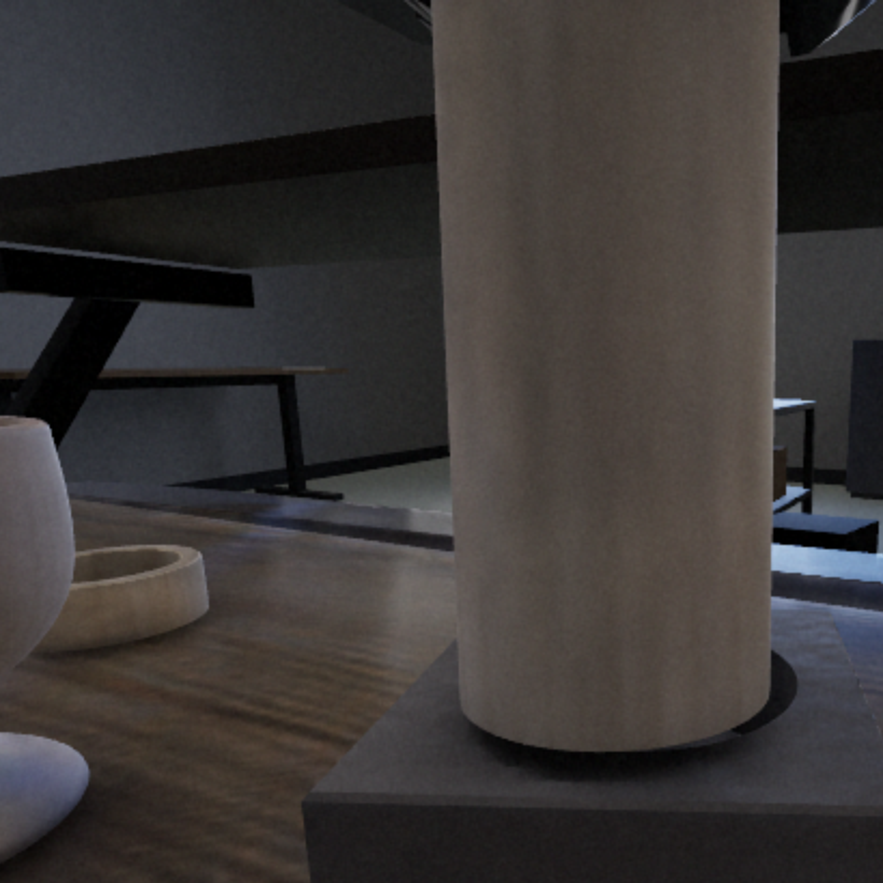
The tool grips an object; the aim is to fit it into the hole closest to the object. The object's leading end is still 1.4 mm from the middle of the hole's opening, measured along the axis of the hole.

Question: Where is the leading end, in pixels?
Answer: (618, 685)
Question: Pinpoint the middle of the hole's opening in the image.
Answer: (651, 675)
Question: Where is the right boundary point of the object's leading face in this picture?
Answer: (767, 681)
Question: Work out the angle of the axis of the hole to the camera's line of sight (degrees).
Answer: 65.9°
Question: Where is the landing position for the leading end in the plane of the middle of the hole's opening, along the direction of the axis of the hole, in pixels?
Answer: (618, 698)
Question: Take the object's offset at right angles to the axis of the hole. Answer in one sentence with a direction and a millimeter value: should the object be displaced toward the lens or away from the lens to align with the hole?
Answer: It should be displaced 5.2 mm away from the lens.
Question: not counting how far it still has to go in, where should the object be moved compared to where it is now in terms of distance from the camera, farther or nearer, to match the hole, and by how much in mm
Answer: farther, 5.2 mm
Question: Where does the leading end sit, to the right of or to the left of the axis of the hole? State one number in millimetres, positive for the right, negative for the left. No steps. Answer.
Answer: -3.4
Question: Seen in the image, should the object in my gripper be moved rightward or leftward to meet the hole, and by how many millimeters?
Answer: Rightward, 3.4 mm
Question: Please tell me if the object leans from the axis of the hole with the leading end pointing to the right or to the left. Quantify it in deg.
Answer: left, 0.4°
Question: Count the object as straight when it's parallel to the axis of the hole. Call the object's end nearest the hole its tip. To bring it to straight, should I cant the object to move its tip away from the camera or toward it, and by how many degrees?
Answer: Tip away from the camera, 4.7°
